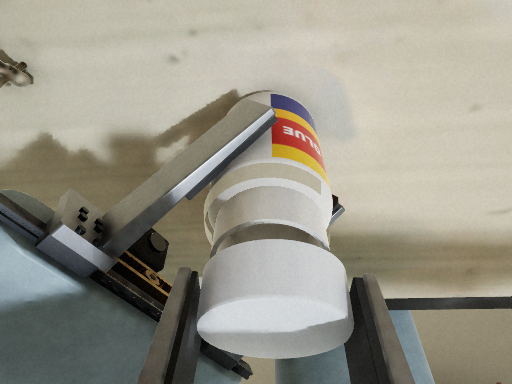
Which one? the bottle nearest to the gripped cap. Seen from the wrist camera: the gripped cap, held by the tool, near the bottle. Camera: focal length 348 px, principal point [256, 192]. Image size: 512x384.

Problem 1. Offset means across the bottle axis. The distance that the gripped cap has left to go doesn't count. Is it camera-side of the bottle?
No.
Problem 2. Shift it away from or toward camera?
Toward
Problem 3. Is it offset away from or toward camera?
Away
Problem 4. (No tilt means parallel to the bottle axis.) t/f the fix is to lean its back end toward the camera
true
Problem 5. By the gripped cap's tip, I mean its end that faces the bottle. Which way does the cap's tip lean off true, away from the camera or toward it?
Toward
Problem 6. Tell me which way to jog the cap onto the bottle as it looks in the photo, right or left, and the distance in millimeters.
Left, 1 millimeter
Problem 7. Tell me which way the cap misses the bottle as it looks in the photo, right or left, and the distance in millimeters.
Right, 1 millimeter
